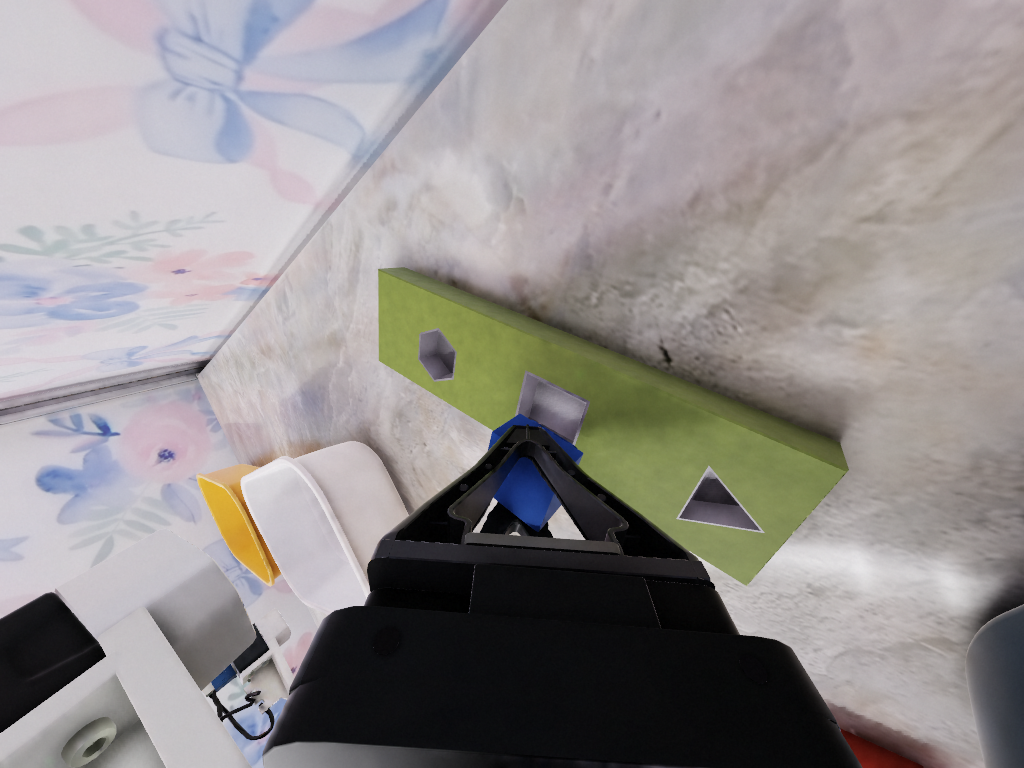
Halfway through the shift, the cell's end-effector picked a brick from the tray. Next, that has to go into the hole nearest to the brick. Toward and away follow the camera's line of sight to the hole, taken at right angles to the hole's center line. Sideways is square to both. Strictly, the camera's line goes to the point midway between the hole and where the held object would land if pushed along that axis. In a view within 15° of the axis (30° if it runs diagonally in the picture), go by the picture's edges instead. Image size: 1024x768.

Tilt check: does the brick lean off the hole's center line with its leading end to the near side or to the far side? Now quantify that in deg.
Near side, 1°

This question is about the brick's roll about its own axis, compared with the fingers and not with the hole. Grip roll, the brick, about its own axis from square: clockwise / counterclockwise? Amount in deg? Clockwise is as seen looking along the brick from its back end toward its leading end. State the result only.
Clockwise, 8°

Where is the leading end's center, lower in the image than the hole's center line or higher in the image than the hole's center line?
Lower

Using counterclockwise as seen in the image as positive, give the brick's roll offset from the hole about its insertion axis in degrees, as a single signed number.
-3

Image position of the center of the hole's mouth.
(547, 415)

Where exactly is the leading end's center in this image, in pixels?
(546, 454)

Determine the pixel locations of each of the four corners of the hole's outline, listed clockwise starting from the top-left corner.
(527, 373), (586, 402), (567, 457), (514, 426)

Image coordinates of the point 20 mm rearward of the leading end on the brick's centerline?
(520, 477)

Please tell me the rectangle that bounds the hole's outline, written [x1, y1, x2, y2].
[514, 373, 586, 457]

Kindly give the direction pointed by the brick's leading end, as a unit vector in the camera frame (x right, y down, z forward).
[0.59, -0.31, 0.75]

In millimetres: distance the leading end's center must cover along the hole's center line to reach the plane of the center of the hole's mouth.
17.9 mm

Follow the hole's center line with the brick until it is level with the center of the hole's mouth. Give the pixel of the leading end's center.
(564, 437)

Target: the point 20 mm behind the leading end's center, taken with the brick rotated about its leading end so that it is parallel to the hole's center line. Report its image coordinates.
(521, 477)
